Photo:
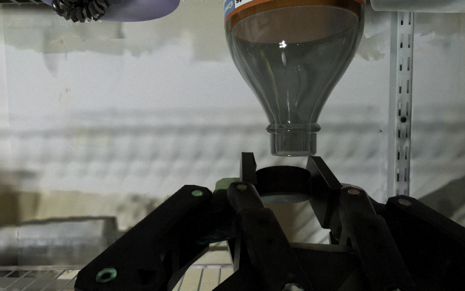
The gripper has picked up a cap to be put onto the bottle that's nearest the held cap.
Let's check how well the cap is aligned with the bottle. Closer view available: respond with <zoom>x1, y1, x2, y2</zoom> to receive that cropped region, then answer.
<zoom>220, 110, 350, 240</zoom>
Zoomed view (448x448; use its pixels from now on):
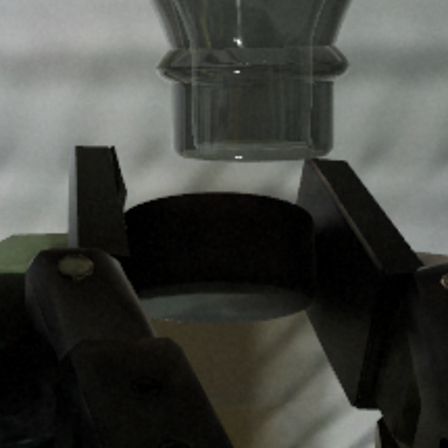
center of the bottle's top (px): (250, 154)
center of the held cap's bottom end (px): (213, 223)
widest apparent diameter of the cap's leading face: 196 px
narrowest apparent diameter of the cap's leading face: 59 px
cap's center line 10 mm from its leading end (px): (215, 286)
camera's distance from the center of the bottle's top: 16.3 cm
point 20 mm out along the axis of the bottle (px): (250, 282)
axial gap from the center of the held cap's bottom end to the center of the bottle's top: 10.7 mm
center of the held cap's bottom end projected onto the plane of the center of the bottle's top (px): (214, 154)

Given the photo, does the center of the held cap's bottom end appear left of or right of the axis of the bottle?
left

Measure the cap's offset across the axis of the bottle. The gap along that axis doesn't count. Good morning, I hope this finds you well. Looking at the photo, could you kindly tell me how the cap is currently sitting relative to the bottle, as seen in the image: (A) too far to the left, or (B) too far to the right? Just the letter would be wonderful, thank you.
A

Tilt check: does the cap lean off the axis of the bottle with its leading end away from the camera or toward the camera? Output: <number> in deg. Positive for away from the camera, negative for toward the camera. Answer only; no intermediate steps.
27

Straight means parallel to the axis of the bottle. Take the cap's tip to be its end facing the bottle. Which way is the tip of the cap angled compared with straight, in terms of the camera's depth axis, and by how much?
Away from the camera, 27°

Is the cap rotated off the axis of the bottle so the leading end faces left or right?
left

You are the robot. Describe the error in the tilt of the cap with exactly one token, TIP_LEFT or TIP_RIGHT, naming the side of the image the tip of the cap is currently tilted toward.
TIP_LEFT
